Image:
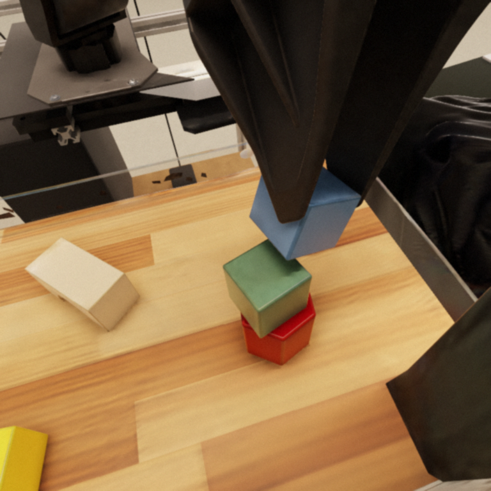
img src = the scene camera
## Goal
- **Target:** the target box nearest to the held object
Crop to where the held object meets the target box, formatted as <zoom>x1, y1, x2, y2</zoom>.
<zoom>230, 120, 440, 330</zoom>
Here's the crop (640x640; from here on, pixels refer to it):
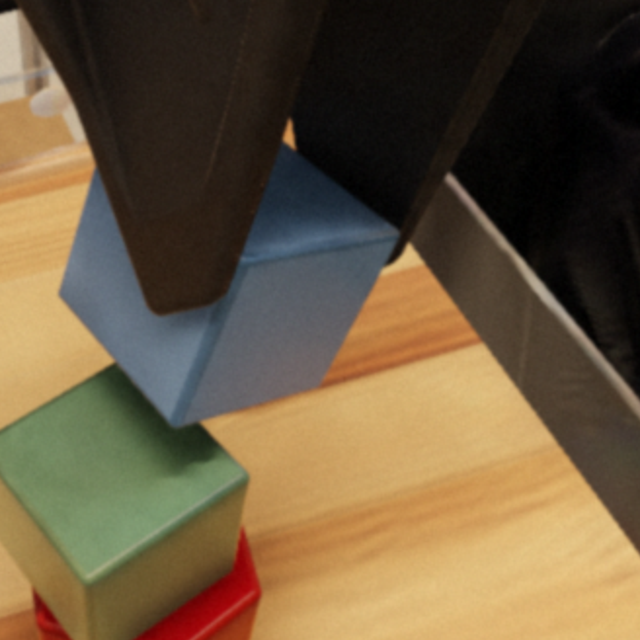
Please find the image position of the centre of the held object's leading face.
(186, 342)
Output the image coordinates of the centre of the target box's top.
(110, 457)
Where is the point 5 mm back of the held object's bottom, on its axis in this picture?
(197, 316)
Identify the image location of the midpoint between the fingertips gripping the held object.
(287, 286)
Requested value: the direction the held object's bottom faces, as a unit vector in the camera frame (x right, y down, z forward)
[-0.22, 0.74, 0.63]
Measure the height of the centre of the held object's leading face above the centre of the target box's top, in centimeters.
0.67 cm
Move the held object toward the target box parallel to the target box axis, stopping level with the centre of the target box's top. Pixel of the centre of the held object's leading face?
(184, 370)
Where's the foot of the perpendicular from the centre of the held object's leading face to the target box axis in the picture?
(109, 431)
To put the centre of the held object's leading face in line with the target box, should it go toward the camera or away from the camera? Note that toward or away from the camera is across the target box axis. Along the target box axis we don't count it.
toward
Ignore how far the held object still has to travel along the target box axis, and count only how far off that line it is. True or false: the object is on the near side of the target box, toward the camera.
False
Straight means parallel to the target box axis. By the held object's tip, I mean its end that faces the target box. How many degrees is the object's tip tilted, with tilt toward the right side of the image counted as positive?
-15°
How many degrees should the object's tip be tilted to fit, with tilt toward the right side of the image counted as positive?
15°
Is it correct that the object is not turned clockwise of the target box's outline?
No
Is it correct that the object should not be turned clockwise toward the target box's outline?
Yes
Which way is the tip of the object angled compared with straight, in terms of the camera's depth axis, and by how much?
Toward the camera, 14°
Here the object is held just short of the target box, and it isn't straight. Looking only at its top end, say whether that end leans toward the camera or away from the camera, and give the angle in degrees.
Away from the camera, 14°
